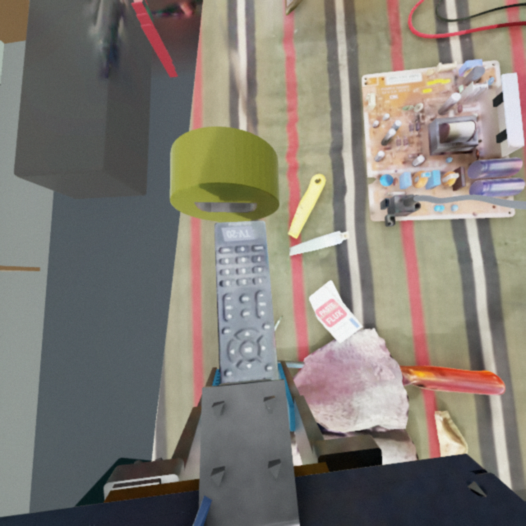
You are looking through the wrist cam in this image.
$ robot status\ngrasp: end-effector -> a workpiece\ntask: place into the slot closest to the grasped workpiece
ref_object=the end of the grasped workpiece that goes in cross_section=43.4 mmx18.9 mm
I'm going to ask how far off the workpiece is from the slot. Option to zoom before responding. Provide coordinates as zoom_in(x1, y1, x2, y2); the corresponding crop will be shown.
zoom_in(60, 140, 360, 440)
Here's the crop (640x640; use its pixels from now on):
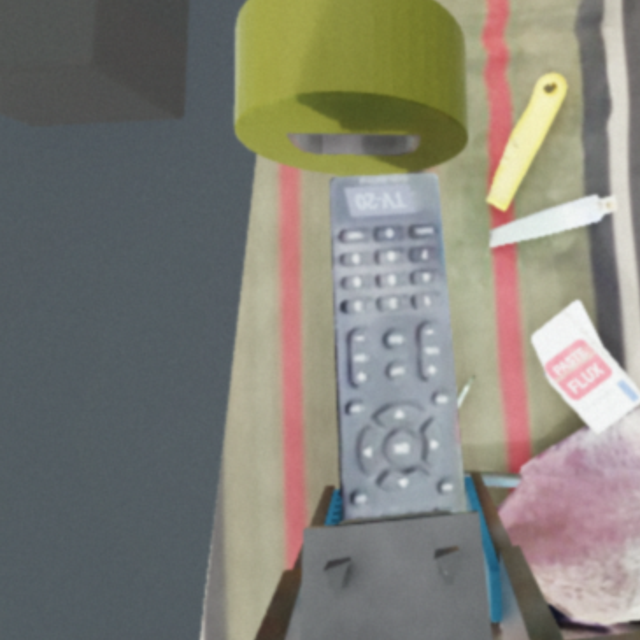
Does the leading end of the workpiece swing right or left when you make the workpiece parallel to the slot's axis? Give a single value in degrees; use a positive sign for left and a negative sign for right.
-3
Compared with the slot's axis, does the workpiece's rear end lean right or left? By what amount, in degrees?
3° right
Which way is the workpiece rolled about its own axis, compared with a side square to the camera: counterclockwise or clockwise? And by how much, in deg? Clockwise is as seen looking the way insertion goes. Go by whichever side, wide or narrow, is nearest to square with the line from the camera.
0°
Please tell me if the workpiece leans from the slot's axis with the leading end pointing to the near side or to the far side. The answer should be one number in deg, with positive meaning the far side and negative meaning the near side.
3
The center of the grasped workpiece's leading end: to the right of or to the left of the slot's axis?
right
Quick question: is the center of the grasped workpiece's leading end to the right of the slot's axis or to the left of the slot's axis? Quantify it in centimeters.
1.14 cm right
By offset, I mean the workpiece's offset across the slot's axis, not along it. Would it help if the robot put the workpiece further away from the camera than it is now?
Yes
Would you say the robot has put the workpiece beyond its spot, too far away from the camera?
No
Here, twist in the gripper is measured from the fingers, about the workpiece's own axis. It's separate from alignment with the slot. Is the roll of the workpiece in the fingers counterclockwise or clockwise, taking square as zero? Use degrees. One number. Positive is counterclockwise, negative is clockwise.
-1
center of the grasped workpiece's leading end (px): (384, 181)
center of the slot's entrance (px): (356, 145)
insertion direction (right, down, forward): [-0.02, -1.00, 0.08]
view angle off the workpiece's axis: 72°
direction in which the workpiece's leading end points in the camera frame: [-0.07, -0.99, 0.11]
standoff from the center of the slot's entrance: 1.76 cm
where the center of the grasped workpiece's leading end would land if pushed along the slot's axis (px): (383, 139)
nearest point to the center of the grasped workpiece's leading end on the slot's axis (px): (357, 185)
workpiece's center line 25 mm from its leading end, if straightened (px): (385, 241)
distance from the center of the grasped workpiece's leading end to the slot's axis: 1.35 cm
